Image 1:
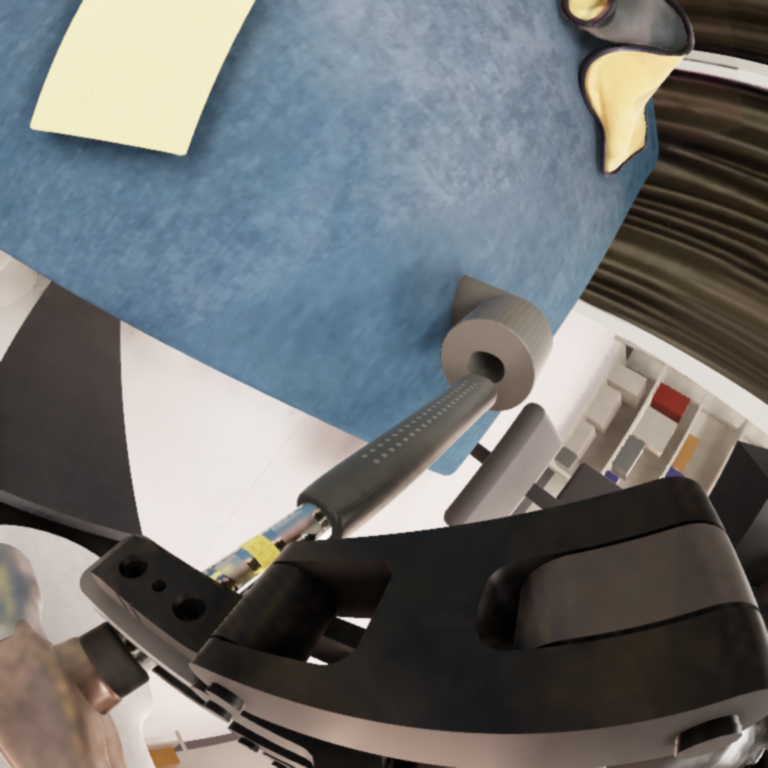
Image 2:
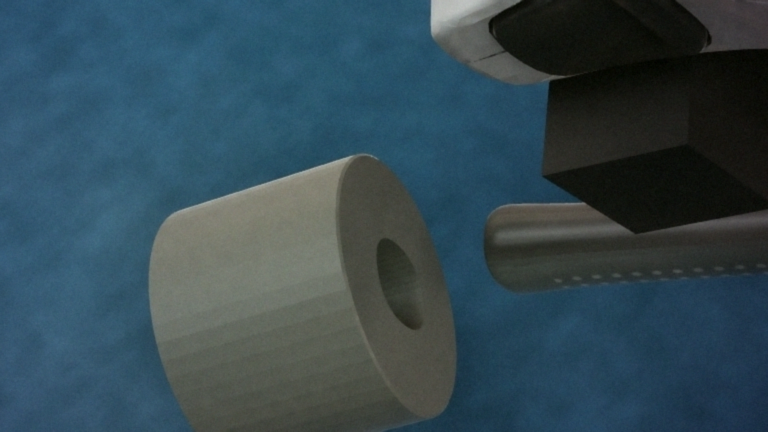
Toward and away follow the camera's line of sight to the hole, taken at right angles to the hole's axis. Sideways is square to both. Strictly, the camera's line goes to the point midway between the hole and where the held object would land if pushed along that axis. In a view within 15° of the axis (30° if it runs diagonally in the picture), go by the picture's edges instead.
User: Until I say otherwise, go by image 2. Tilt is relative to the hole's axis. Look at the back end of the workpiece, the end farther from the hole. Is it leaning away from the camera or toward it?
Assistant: Toward it
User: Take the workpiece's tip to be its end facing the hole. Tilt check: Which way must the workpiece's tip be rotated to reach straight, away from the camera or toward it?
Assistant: The tip must be rotated 6° toward the camera.
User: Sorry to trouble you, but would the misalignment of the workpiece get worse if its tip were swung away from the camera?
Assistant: Yes
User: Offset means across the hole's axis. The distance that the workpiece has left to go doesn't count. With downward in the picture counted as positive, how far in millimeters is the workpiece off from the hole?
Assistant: -1.0 mm
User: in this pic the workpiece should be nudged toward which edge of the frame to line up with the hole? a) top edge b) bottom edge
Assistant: b
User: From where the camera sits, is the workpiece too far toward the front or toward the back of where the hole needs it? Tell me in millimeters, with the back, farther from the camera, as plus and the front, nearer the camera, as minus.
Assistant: -7.3 mm
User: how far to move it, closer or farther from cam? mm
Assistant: farther, 7.3 mm
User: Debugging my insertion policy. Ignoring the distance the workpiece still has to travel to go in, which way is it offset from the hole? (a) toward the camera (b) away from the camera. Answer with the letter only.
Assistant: a
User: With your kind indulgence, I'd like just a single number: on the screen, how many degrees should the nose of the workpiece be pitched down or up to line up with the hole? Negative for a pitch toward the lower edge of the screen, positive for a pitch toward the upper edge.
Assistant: -11°
